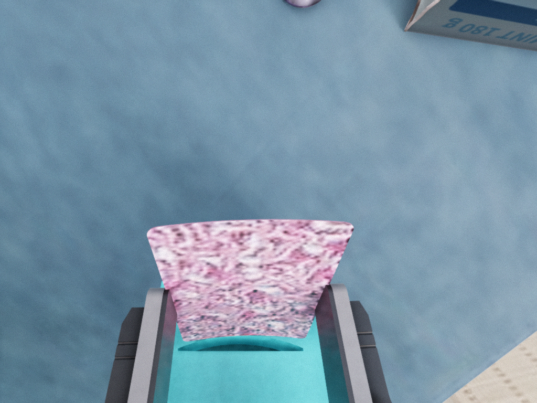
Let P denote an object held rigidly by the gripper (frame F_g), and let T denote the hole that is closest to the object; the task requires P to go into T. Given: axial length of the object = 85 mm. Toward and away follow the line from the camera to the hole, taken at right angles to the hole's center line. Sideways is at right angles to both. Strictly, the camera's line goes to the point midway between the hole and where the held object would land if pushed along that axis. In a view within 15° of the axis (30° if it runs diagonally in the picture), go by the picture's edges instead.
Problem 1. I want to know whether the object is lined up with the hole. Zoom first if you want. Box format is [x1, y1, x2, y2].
[100, 163, 340, 403]
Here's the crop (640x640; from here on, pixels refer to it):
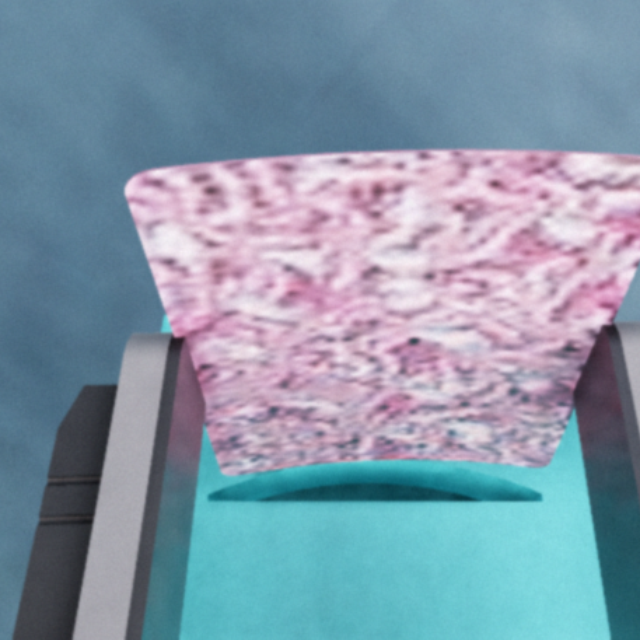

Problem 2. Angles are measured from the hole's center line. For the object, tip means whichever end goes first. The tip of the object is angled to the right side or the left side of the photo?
It is angled to the right side.

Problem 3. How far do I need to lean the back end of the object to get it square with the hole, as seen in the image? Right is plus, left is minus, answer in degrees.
6°

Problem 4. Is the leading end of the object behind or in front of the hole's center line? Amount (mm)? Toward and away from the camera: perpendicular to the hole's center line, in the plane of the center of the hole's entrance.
In front, 0.4 mm

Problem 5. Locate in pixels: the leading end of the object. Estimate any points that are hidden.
(388, 465)

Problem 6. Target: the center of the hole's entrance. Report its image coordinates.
(381, 479)

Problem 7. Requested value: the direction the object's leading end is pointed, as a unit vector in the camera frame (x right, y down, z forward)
[-0.08, 0.67, 0.74]

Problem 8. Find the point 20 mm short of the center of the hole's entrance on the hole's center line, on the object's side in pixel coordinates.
(397, 440)

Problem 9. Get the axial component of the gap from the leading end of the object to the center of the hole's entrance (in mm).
9.0 mm

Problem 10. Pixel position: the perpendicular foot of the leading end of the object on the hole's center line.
(388, 463)

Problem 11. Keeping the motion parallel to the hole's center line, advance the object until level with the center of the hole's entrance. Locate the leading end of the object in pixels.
(381, 482)
